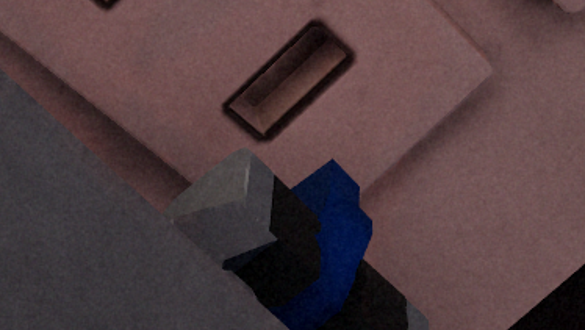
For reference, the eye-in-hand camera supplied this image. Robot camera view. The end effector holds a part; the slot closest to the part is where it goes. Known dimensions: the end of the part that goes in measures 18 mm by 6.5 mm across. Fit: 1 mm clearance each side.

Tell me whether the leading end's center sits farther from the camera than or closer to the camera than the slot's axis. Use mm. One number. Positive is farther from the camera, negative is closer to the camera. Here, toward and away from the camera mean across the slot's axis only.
6.0
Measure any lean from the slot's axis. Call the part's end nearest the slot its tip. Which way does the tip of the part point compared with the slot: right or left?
Right
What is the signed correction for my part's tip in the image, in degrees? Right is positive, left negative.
-13°
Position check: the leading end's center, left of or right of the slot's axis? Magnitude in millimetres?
left, 4.2 mm
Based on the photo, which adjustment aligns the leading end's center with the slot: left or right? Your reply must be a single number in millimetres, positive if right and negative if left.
4.2
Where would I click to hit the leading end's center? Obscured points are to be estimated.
(301, 204)
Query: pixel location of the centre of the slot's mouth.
(288, 82)
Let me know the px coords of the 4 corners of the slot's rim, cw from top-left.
(227, 107), (314, 24), (349, 57), (263, 138)
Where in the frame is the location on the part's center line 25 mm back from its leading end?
(291, 307)
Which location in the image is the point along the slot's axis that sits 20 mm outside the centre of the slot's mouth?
(309, 139)
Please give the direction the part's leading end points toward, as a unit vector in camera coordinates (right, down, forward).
[0.03, -0.46, 0.88]
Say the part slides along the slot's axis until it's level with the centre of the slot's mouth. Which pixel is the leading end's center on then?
(274, 120)
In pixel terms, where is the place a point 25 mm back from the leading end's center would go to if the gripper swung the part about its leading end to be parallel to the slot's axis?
(332, 300)
